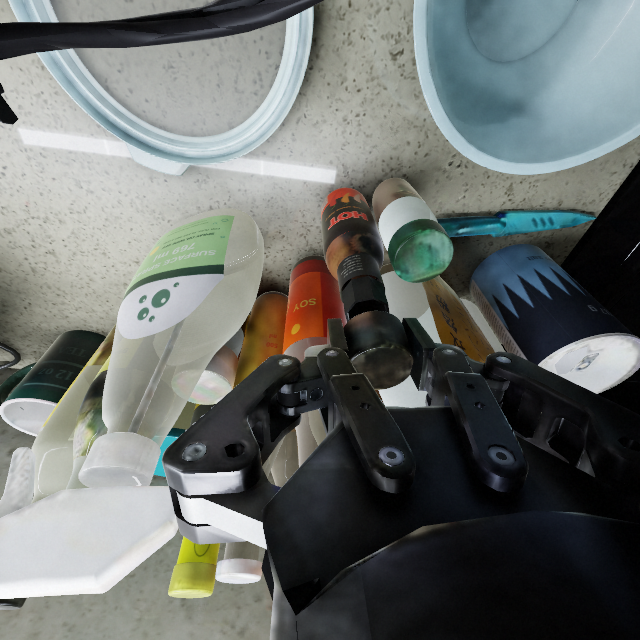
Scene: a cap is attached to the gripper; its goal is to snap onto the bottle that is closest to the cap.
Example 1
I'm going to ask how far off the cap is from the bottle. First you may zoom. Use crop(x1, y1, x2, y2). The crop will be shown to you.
crop(290, 240, 440, 390)
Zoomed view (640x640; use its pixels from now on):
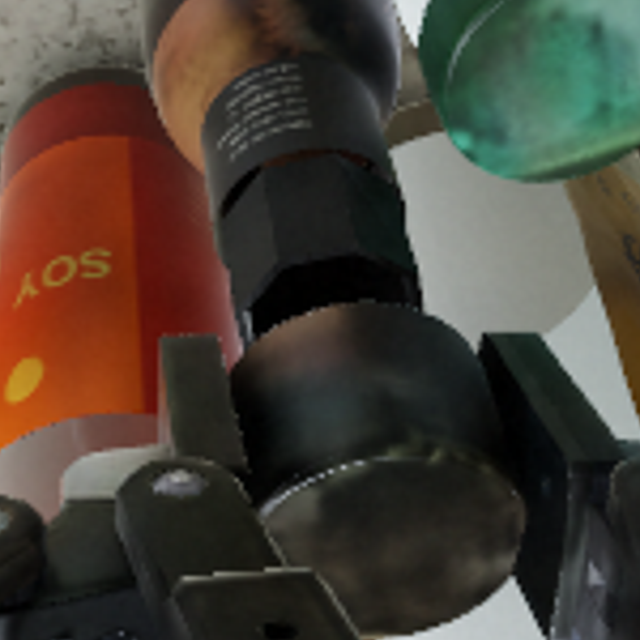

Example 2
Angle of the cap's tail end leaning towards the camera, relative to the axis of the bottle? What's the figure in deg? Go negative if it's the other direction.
2

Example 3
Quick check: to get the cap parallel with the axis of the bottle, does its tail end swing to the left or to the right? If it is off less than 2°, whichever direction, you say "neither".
neither

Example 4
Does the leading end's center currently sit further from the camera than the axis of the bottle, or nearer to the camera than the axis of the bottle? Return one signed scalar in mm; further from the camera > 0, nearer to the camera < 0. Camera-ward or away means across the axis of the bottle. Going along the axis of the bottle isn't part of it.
-7

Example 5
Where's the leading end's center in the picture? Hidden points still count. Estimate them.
(350, 403)

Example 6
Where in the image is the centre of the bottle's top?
(331, 321)

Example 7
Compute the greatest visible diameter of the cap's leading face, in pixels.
270 px

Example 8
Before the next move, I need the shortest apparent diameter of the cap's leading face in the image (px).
191 px

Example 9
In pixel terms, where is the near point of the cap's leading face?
(328, 303)

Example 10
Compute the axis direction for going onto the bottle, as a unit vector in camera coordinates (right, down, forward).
[-0.03, -0.67, 0.74]

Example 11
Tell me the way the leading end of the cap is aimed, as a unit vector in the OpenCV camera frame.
[-0.02, -0.65, 0.76]

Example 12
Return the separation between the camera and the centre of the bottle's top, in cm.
19.5 cm

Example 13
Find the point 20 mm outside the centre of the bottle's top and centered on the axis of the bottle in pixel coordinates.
(352, 421)

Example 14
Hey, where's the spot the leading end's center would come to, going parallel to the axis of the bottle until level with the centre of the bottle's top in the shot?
(324, 285)
